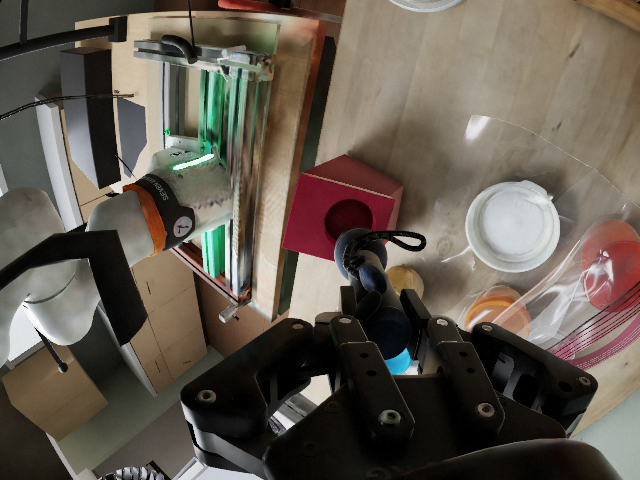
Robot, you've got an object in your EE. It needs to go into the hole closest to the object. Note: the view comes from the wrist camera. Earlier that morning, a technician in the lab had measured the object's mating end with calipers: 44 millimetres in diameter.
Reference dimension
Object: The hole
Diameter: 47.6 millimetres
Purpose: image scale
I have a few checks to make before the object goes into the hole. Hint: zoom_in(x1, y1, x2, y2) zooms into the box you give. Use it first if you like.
zoom_in(230, 160, 450, 380)
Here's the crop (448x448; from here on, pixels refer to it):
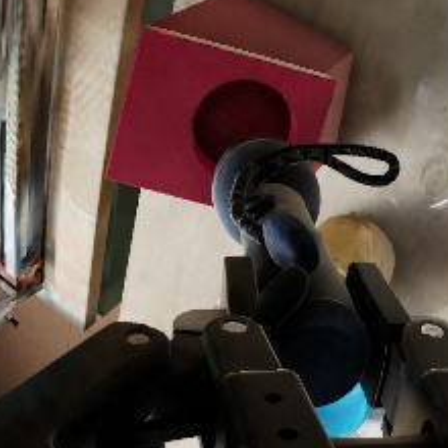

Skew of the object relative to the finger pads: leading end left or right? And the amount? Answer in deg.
right, 1 degree

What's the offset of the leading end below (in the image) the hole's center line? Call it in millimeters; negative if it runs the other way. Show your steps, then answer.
Leading end at [262, 182], hole at [244, 133]
Gap along the axis ≈ 11.9 mm
Pushed straight in, it lands at [260, 175]
Its miss has a component of 41.9 px down in the image
Scale that way ≈ 2.19 px/mm
Offset = 41.9 / 2.19 = 19.1 mm
=> 19.1

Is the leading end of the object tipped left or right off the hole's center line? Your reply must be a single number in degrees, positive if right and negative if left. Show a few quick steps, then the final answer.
Leading end at [262, 182]
50 mm back along its center line: [274, 218]
If it were straight, that would be at [274, 220]
The difference has a component of 0.2 px left
At about 2.77 px/mm, that's 0.2 / 2.77 = 0.1 mm
Its rear end leans asin(0.1 / 50) = 0° that way
=> 0
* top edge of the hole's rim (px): [245, 79]
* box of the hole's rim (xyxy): [190, 79, 298, 185]
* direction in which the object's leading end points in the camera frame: [0.03, -0.23, 0.97]
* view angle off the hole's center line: 12 degrees
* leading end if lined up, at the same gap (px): [246, 138]
